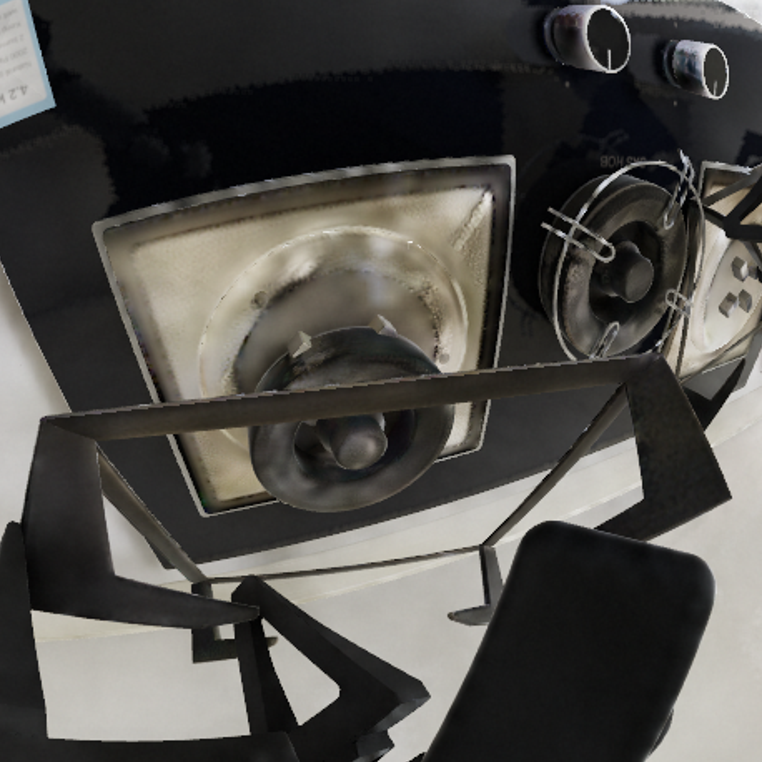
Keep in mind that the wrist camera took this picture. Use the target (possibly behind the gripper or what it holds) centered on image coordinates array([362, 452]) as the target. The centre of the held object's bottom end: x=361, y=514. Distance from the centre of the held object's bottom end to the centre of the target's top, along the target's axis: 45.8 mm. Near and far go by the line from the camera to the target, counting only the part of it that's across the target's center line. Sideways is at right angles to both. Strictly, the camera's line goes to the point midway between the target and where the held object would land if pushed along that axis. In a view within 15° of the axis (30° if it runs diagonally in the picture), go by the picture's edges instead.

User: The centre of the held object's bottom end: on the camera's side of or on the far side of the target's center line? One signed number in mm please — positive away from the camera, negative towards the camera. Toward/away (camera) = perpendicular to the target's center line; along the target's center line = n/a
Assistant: -8.4

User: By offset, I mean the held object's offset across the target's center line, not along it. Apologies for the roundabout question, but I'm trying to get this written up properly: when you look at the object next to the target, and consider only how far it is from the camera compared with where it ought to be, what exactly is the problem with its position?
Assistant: It's too close to the camera

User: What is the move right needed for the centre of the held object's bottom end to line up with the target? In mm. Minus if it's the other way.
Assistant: 12.4

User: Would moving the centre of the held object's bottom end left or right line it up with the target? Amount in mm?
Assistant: 12.4 mm right

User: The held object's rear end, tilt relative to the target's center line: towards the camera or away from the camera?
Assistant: Away

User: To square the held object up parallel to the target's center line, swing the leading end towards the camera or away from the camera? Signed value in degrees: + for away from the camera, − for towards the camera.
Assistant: 14.0

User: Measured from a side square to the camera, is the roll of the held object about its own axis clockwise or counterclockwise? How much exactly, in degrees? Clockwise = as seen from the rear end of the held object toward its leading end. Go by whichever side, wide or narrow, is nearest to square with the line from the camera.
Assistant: 8.4° clockwise

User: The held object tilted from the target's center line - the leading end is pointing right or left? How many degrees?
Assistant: 10.6° right
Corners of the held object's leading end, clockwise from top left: x=35, y=415, x=666, y=350, x=492, y=545, x=191, y=582
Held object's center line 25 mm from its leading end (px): x=369, y=562
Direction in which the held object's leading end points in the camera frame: [-0.06, -0.82, 0.58]
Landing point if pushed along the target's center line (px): x=338, y=451
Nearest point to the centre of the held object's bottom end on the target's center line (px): x=387, y=514
